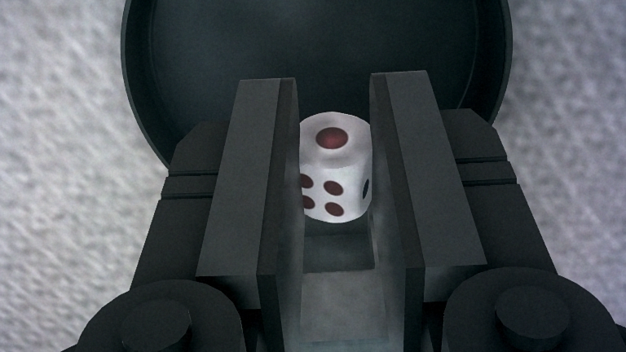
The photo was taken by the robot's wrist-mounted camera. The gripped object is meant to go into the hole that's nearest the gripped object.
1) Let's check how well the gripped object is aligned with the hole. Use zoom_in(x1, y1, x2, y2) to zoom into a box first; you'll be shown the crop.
zoom_in(200, 2, 550, 352)
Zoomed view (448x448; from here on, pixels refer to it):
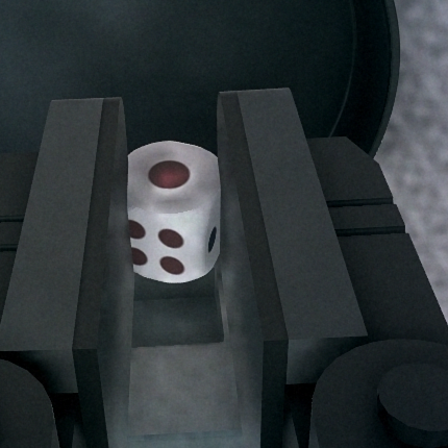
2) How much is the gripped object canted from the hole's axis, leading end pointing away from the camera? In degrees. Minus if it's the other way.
-1
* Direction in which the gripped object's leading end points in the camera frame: [0.05, 0.69, 0.72]
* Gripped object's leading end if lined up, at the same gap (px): (168, 202)
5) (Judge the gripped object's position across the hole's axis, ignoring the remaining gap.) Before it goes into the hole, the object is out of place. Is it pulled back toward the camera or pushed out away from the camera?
Pulled back
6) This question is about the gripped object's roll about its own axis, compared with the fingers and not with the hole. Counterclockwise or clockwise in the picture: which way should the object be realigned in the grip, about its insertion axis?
counterclockwise
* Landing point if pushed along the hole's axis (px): (176, 348)
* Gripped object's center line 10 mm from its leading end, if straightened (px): (169, 182)
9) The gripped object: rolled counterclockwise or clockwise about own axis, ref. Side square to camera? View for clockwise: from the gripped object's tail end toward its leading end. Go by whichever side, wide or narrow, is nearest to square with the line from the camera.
Clockwise
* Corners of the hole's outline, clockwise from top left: (123, 272), (215, 266), (224, 342), (125, 348)
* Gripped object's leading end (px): (172, 246)
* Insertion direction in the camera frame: [0.05, 0.68, 0.73]
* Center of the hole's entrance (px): (172, 305)
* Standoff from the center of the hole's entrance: 19.7 mm
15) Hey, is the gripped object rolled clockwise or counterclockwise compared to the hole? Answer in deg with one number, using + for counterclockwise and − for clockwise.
-23
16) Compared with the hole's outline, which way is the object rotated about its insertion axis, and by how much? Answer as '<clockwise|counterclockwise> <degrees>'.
clockwise 23
